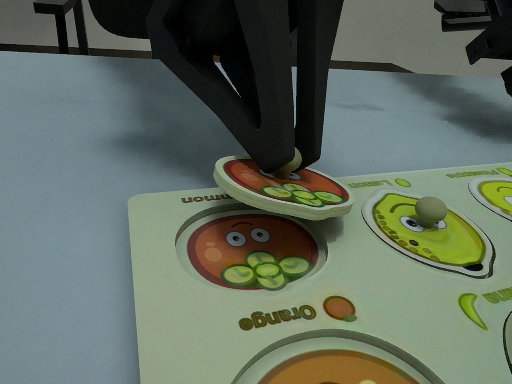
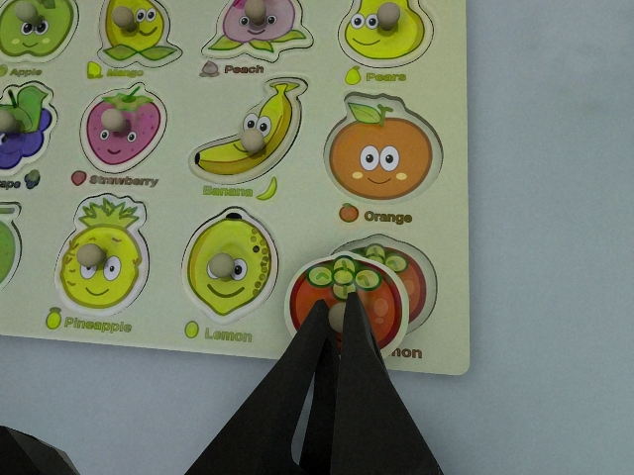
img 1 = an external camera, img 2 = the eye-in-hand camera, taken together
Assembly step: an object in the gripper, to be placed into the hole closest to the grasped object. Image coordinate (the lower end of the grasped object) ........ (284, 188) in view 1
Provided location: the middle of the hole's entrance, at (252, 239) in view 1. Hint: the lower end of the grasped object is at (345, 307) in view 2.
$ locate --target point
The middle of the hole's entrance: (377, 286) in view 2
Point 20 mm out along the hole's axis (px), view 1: (258, 192)
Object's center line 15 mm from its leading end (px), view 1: (295, 150)
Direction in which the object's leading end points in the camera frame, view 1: [-0.24, 0.90, 0.36]
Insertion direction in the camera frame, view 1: [-0.11, 0.84, 0.53]
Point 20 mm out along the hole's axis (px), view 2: (381, 284)
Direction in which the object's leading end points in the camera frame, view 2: [0.30, 0.07, 0.95]
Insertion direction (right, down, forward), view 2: [0.10, 0.19, 0.98]
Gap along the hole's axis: 13.9 mm
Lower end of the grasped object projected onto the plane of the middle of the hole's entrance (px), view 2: (345, 306)
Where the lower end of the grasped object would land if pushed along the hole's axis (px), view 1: (278, 218)
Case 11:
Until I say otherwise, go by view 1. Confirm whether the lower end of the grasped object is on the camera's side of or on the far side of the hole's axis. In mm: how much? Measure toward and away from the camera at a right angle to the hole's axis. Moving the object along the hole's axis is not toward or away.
Far side, 15.6 mm
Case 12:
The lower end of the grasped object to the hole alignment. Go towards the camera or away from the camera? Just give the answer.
Towards
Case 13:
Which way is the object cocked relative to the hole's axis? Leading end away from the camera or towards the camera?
Towards
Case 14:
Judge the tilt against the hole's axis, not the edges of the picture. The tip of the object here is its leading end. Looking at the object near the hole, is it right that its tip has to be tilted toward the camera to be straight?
No
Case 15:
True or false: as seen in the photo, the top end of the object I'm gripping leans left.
False
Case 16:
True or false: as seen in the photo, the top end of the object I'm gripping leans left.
False
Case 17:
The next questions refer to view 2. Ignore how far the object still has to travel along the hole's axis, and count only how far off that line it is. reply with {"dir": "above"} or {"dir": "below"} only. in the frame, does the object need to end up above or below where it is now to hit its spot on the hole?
{"dir": "above"}
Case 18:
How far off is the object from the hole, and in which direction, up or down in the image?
9.3 mm down
